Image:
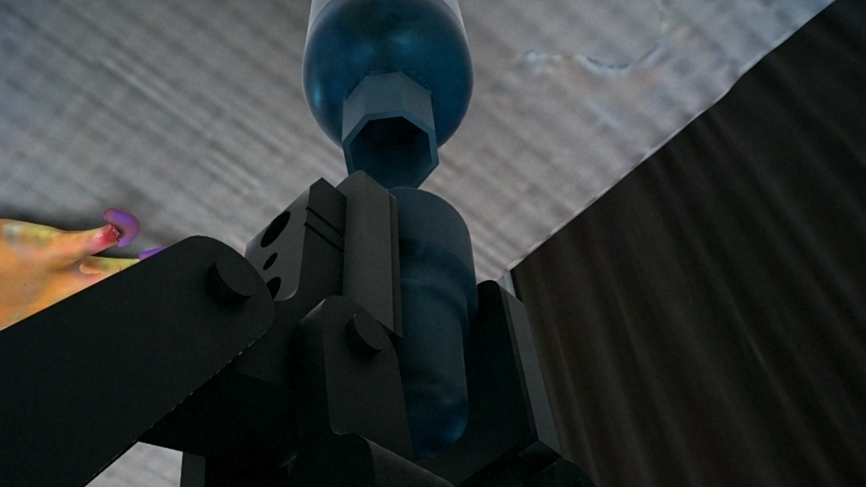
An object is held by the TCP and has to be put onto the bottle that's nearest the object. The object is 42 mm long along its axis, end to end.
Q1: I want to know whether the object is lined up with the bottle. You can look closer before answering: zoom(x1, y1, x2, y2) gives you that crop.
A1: zoom(260, 47, 700, 487)
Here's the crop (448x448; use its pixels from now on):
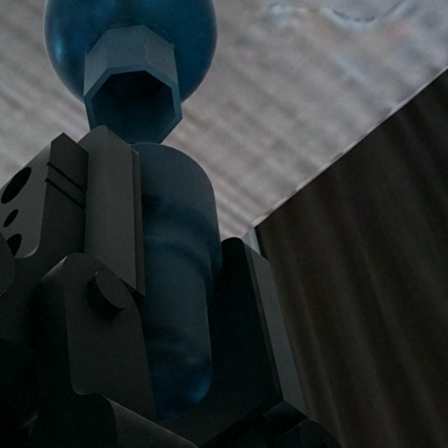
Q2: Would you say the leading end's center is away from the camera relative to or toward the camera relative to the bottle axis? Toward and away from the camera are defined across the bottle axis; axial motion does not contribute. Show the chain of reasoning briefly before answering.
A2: Leading end at [145, 202], bottle at [134, 107]
Gap along the axis ≈ 22.7 mm
Pushed straight on, it lands at [141, 136]
Its miss has a component of 28.4 px away from the camera
Scale that way ≈ 4.65 px/mm
Offset = 28.4 / 4.65 = 6.1 mm
Answer: away
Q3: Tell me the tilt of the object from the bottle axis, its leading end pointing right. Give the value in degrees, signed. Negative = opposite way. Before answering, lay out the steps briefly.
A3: Leading end at [145, 202]
30 mm back along its center line: [150, 325]
If it were straight, that would be at [152, 320]
The difference has a component of 2.3 px left
At about 6.97 px/mm, that's 2.3 / 6.97 = 0.3 mm
Its back end leans asin(0.3 / 30) = 1° that way, so its leading end points right
Answer: 1
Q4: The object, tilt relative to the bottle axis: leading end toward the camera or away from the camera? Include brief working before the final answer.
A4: Leading end at [145, 202]
30 mm back along its center line: [150, 325]
If it were straight, that would be at [152, 320]
The difference has a component of 5.0 px away from the camera
At about 5.26 px/mm, that's 5.0 / 5.26 = 1.0 mm
Its back end leans asin(1.0 / 30) = 2° that way, so its leading end points toward the camera
Answer: toward
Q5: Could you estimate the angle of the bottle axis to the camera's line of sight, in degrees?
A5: 28
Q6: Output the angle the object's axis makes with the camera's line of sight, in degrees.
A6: 36
